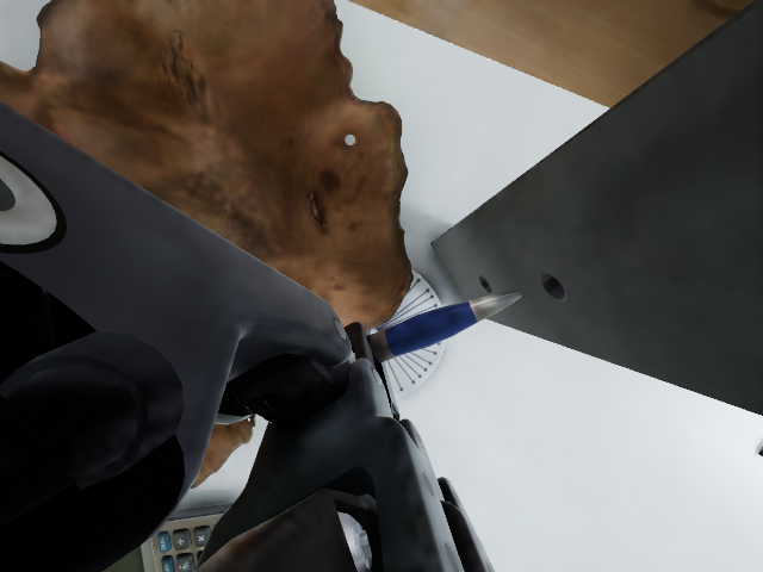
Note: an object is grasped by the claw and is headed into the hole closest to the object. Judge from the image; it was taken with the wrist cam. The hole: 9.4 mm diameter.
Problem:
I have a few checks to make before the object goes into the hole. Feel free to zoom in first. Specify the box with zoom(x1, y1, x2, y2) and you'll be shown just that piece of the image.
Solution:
zoom(420, 180, 630, 390)
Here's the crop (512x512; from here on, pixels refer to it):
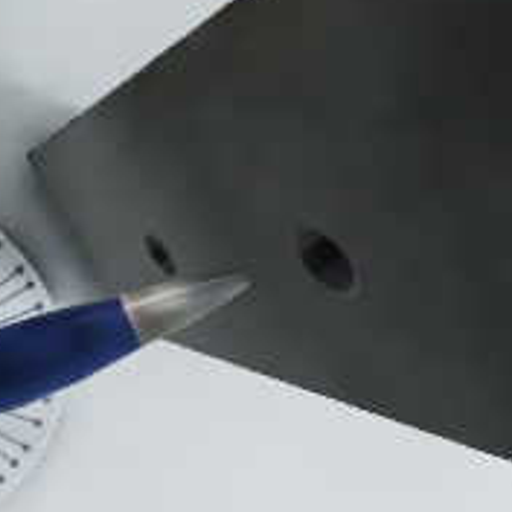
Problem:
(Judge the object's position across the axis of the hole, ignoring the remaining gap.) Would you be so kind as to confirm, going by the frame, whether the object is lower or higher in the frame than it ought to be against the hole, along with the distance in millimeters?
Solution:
Higher, 3.1 mm
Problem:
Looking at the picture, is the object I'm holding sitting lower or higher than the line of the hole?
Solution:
higher
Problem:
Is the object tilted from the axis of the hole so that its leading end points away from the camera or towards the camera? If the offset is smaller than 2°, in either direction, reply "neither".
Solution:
Towards
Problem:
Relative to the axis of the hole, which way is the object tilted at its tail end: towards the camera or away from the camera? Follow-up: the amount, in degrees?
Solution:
15.0° away
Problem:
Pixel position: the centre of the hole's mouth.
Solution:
(324, 261)
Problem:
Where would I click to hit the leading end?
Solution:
(244, 277)
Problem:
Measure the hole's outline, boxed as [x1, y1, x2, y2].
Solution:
[295, 228, 354, 293]
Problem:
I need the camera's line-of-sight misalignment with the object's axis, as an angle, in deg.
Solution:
83.7
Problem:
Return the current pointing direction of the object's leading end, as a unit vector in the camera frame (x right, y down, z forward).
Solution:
[0.87, -0.40, -0.29]
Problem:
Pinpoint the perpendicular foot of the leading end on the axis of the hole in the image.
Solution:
(260, 297)
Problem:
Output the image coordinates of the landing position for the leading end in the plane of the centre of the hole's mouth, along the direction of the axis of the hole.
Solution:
(307, 241)
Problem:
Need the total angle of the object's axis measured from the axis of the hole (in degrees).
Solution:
17.8
